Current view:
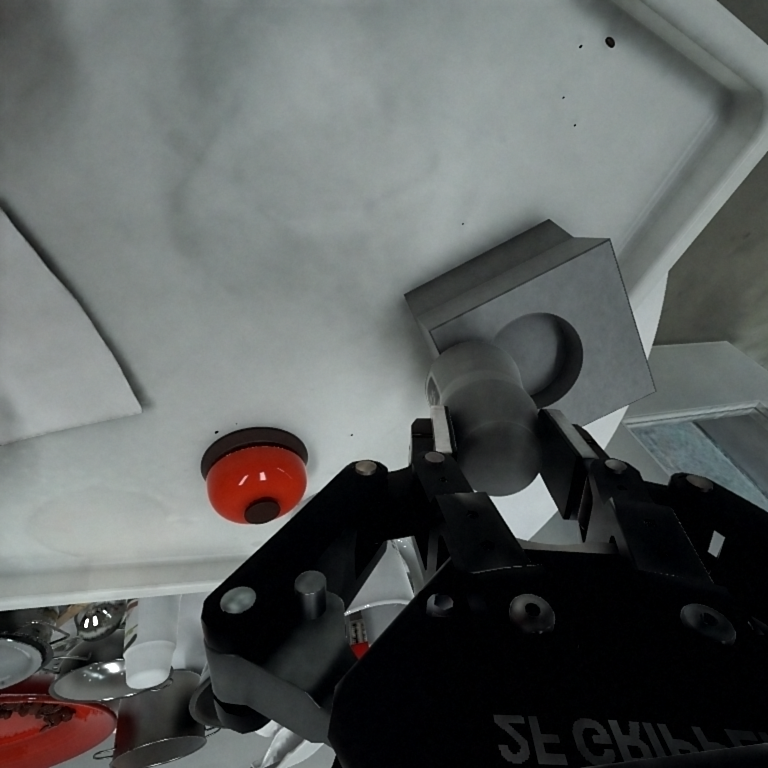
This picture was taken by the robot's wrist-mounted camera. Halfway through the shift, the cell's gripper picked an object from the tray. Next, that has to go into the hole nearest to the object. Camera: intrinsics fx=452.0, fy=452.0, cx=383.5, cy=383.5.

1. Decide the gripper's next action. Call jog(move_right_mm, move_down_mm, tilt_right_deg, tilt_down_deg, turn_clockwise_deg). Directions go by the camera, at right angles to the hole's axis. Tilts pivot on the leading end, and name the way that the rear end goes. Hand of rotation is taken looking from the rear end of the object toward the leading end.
jog(30.7, -9.7, 7, -2, 0)
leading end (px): [472, 387]
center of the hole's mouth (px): [533, 363]
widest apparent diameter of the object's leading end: 97 px
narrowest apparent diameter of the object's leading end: 87 px
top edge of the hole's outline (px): [539, 312]
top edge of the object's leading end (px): [476, 341]
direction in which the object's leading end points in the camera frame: [0.05, -0.35, 0.93]
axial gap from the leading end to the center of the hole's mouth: 5 mm
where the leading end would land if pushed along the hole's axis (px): [470, 383]
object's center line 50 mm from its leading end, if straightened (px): [508, 431]
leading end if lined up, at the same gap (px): [537, 365]
